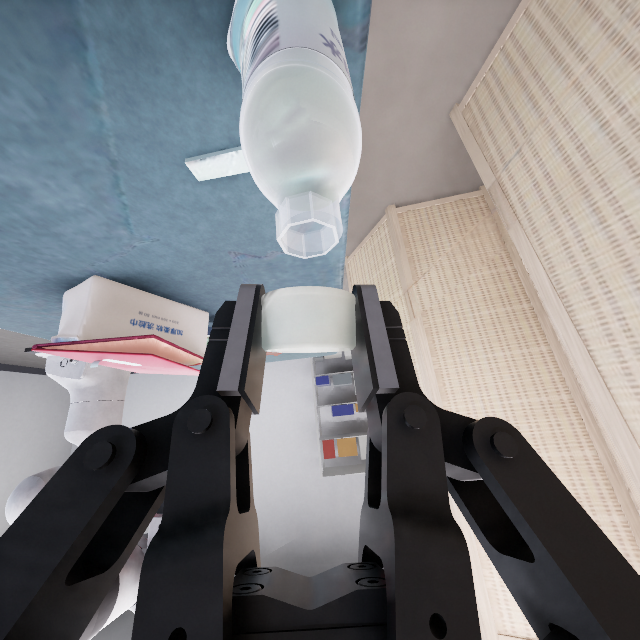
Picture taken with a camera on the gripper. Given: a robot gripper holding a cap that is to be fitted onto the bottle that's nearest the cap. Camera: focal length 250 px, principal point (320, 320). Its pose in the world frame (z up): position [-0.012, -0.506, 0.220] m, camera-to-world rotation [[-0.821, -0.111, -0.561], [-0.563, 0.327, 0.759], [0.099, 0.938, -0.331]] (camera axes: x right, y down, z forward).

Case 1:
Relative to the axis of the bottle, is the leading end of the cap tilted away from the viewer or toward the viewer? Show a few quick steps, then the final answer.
If it were straight, the cap would be seen about 66° from end-on
It's seen about 75° from end-on
Its back end leans 75 - 66 = 9° away from the viewer, so its leading end points toward the viewer
Answer: Toward

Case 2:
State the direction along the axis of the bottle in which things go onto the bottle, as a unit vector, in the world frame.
[0.00, 0.00, -1.00]

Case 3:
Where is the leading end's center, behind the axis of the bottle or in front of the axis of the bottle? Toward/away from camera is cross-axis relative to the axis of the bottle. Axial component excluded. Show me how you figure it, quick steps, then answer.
Leading end at (308, 300), bottle at (308, 240)
Gap along the axis ≈ 31.2 mm
Pushed straight on, it lands at (301, 226)
Its miss has a component of 15.3 px toward the viewer
Scale that way ≈ 1.65 px/mm
Offset = 15.3 / 1.65 = 9.3 mm
Answer: In front

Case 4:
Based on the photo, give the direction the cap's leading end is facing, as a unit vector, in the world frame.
[0.03, -0.18, -0.98]

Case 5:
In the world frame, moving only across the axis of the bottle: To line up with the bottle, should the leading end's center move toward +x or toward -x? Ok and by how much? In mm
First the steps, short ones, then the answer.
Move to the right ≈ 2.2 mm, along [-0.82, -0.57, 0.00]
Move away from the viewer ≈ 9.3 mm, along [-0.57, 0.82, 0.00]
x: 2.2 × -0.82 + 9.3 × -0.57 = -7.1 mm
Answer: -x, 7.1 mm

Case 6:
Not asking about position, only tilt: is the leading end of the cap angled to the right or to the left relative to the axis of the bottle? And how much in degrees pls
Right, 5 degrees

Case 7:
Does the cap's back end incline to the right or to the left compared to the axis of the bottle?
Left

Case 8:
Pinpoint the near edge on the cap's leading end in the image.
(305, 286)

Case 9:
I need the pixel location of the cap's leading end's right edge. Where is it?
(354, 299)

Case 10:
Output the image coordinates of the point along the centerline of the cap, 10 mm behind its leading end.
(309, 329)

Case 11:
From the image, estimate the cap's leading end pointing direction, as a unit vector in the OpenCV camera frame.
[-0.02, -0.98, 0.18]

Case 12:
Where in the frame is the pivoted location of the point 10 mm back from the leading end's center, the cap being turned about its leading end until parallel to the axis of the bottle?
(311, 328)

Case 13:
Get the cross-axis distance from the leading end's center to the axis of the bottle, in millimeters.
9.5 mm
